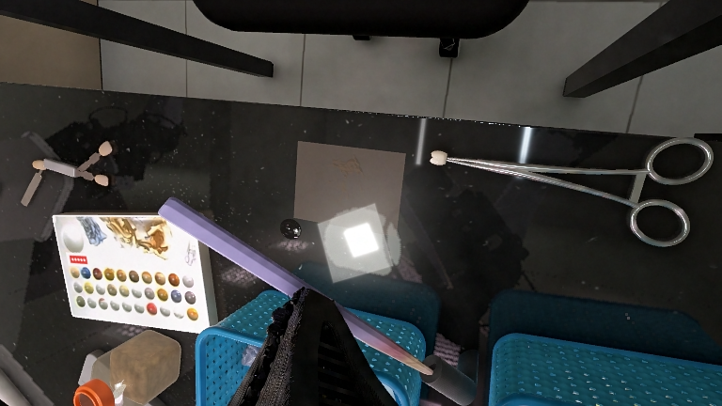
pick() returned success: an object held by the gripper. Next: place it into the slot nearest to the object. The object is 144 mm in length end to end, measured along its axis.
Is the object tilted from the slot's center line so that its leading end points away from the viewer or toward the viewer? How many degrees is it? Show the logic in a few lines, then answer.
Leading end at [431, 374]
50 mm back along its center line: [360, 329]
If it were straight, that would be at [361, 328]
The difference has a component of 0.4 px away from the viewer
At about 1.35 px/mm, that's 0.4 / 1.35 = 0.3 mm
Its back end leans asin(0.3 / 50) = 0° that way
Answer: 0°

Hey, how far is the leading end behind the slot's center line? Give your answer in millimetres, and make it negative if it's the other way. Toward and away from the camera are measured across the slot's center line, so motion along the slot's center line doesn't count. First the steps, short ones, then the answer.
Leading end at [431, 374], slot at [430, 368]
Gap along the axis ≈ 1.6 mm
Pushed straight in, it lands at [433, 375]
Its miss has a component of 5.7 px toward the viewer
Scale that way ≈ 1.57 px/mm
Offset = 5.7 / 1.57 = 3.6 mm
Answer: -3.6

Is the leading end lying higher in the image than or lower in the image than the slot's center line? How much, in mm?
1.9 mm lower
